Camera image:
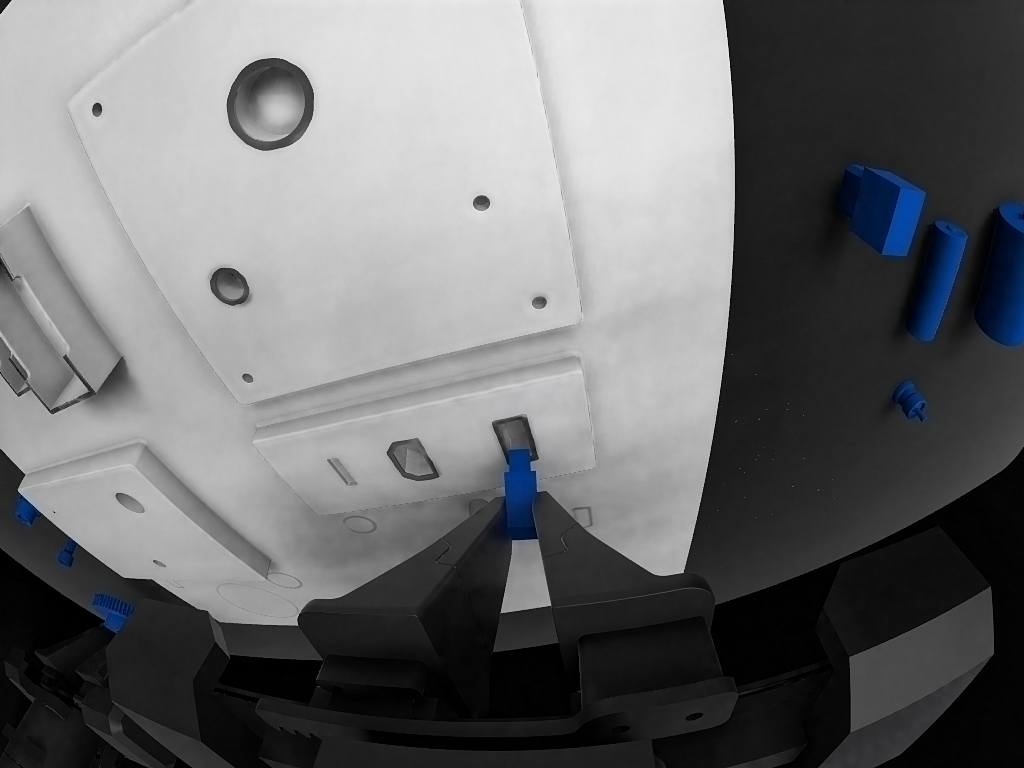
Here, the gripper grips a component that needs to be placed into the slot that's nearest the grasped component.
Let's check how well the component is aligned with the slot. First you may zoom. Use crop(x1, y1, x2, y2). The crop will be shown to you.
crop(430, 370, 590, 530)
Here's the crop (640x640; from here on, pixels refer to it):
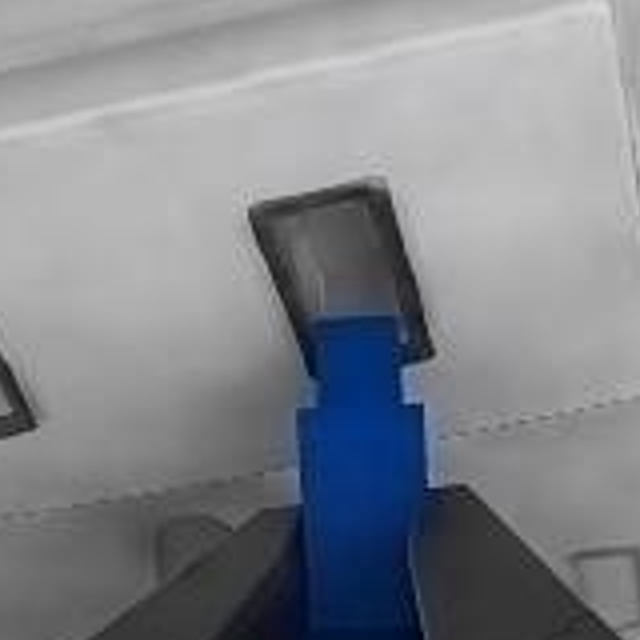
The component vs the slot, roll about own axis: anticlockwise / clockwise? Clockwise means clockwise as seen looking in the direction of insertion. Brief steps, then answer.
Across its leading end, its midline runs from (319, 381) to (399, 377)
Matched to the slot, that would run from (320, 385) to (398, 374)
So it's rolled about 10° clockwise
Answer: clockwise
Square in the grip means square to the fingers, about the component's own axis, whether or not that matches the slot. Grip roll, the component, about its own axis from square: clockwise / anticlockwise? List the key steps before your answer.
Across its leading end, its midline runs from (319, 381) to (399, 377)
Square in the fingers, that would run from (320, 384) to (398, 374)
So it's rolled about 8° clockwise
Answer: clockwise
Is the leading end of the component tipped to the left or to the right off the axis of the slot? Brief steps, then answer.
Leading end at (359, 379)
20 mm back along its center line: (369, 585)
If it were straight, that would be at (382, 577)
The difference has a component of 13.8 px to the left
At about 12.63 px/mm, that's 13.8 / 12.63 = 1.1 mm
Its back end leans asin(1.1 / 20) = 3° that way, so its leading end points to the right
Answer: right
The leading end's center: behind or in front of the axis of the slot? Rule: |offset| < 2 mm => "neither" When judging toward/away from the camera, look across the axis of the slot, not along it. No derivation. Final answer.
behind
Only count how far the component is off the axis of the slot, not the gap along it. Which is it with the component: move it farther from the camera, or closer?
Move it closer to the camera, 9.6 mm.
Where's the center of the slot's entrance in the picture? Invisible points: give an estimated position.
(346, 287)
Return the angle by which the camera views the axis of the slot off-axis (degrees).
49°
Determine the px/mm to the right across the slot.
12.1
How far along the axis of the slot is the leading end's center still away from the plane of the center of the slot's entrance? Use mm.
2.4 mm
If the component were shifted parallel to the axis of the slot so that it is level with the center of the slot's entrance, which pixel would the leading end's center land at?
(357, 358)
